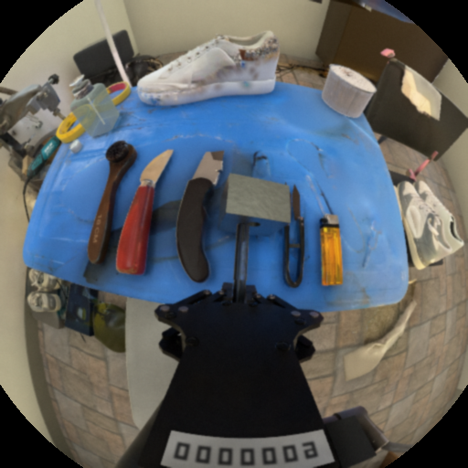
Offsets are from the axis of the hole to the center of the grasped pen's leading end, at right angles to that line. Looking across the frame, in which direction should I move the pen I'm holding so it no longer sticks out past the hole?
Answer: To the right.
